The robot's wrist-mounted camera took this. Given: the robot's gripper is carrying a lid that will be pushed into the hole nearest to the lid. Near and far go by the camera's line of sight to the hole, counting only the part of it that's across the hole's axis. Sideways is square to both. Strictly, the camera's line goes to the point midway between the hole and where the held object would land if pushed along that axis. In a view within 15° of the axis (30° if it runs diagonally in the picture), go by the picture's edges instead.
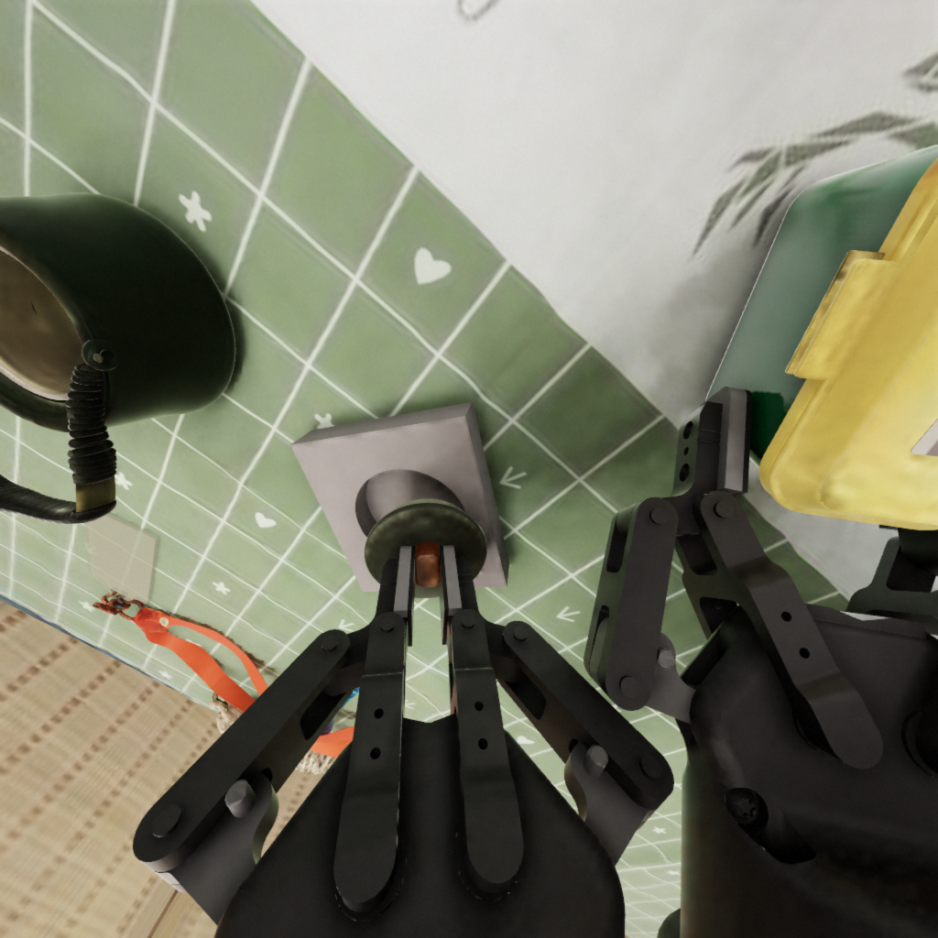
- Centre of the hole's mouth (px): (410, 520)
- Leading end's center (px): (426, 537)
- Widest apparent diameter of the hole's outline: 118 px
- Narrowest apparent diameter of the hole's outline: 89 px
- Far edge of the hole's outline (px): (394, 558)
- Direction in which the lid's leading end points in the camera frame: [-0.11, -0.49, 0.87]
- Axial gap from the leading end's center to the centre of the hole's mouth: 7.6 mm
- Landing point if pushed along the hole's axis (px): (430, 528)
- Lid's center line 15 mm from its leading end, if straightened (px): (418, 557)
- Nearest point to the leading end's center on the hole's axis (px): (406, 529)
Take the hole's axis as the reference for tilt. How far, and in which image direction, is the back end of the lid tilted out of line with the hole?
15° to the right
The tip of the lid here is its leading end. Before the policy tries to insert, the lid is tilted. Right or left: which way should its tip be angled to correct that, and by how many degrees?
Right, 15 degrees
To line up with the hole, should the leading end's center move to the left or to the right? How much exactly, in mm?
11.4 mm left
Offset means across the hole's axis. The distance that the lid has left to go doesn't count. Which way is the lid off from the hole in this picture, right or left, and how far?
Right, 11.4 mm
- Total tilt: 16°
